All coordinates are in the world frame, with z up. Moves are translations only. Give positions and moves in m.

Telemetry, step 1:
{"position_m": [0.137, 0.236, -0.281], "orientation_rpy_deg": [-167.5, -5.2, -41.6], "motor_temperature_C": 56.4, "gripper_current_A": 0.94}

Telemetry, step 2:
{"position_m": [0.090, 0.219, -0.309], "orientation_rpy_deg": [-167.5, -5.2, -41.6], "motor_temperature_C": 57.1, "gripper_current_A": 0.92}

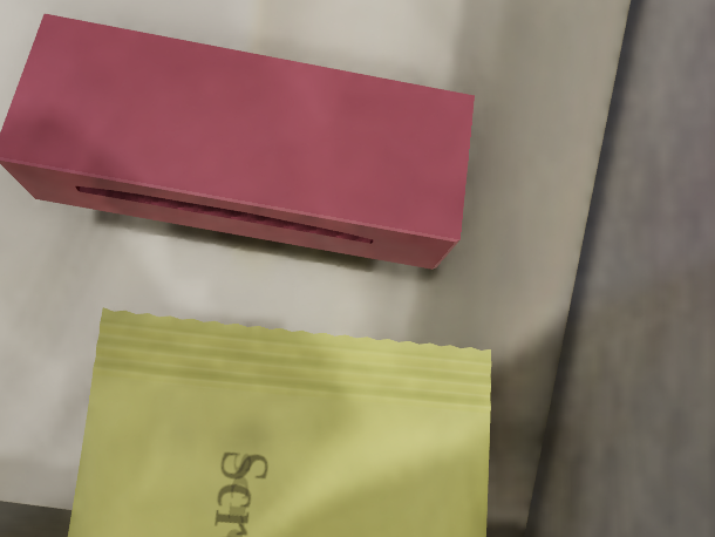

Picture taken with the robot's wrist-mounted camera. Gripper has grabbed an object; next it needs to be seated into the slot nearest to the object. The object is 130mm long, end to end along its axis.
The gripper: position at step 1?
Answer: [0.137, 0.236, -0.281]
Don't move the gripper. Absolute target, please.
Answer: [0.090, 0.219, -0.309]
